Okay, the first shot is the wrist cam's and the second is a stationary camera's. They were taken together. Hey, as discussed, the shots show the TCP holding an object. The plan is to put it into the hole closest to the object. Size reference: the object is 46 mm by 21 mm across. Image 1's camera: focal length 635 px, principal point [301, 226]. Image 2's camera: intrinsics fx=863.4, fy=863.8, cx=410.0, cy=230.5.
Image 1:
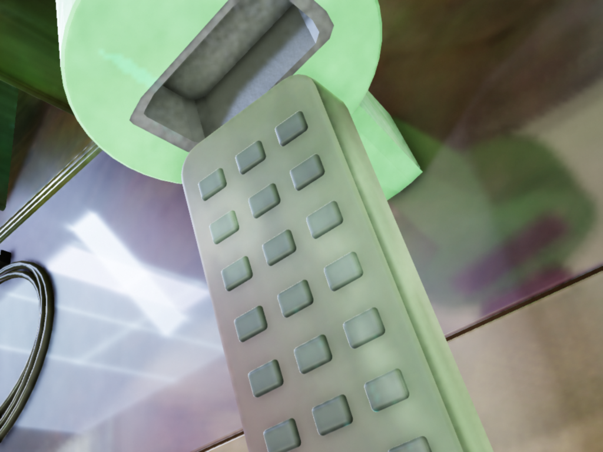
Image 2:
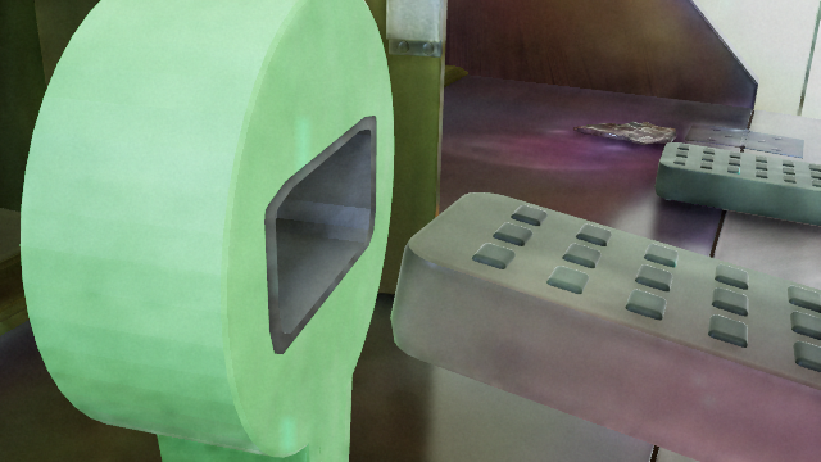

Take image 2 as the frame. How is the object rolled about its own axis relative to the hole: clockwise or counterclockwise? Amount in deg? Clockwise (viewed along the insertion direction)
Clockwise, 4°
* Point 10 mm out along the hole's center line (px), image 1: [239, 94]
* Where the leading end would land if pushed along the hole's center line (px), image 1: [242, 81]
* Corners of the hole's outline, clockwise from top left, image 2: [274, 202], [371, 121], [370, 235], [280, 346]
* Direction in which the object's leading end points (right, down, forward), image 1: [-0.29, -0.84, 0.46]
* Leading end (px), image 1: [258, 125]
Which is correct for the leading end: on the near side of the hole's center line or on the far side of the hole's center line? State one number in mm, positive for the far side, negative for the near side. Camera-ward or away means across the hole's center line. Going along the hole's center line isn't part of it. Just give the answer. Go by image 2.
1.5
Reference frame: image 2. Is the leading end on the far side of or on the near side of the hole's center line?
Far side
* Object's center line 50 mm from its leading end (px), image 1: [313, 290]
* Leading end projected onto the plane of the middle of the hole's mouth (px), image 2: [330, 244]
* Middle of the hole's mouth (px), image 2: [330, 221]
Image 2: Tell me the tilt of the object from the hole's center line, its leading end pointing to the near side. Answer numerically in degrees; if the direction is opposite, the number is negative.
-2
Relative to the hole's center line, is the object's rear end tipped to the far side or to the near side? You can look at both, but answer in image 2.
Near side
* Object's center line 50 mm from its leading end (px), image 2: [690, 343]
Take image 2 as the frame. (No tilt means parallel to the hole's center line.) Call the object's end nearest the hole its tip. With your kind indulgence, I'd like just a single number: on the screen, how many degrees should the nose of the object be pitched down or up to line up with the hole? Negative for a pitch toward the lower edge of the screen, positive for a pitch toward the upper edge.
-10°
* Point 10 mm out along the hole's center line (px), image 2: [379, 228]
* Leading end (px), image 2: [428, 257]
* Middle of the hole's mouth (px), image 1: [231, 72]
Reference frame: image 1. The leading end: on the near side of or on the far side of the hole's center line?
Far side
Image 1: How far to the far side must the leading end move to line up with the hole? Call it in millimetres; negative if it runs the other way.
-4.1
